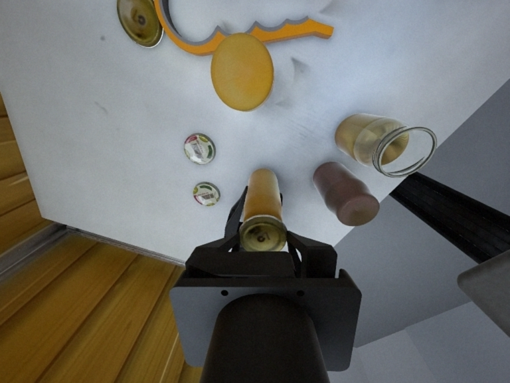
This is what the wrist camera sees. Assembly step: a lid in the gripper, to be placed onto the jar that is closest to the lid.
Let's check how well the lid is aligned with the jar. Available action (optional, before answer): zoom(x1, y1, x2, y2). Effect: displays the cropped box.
zoom(220, 180, 320, 280)
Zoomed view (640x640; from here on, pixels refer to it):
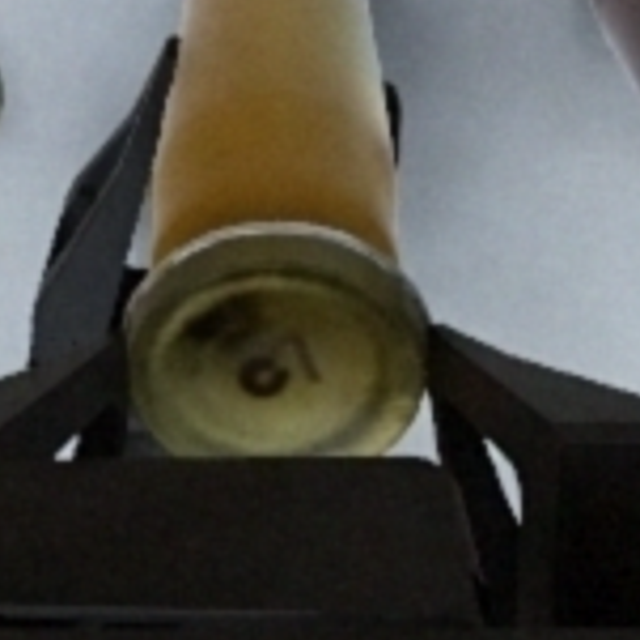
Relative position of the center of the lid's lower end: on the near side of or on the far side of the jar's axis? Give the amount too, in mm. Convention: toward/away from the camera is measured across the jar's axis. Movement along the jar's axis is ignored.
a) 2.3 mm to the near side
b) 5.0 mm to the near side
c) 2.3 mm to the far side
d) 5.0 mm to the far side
a
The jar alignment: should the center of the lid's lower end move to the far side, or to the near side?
Far side
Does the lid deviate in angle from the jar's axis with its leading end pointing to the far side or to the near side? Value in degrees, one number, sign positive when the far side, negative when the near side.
4.4
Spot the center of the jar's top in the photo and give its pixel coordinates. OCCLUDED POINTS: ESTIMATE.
[274, 299]
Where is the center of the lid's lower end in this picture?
[276, 346]
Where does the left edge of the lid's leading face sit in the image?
[122, 345]
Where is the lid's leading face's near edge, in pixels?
[277, 216]
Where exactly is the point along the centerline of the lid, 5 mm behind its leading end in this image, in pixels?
[276, 365]
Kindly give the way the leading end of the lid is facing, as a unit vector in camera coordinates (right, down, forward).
[0.03, -0.44, 0.90]
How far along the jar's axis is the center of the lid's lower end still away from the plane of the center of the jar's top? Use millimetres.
15.3 mm
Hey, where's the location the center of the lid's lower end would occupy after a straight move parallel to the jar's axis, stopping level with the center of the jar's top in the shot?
[276, 290]
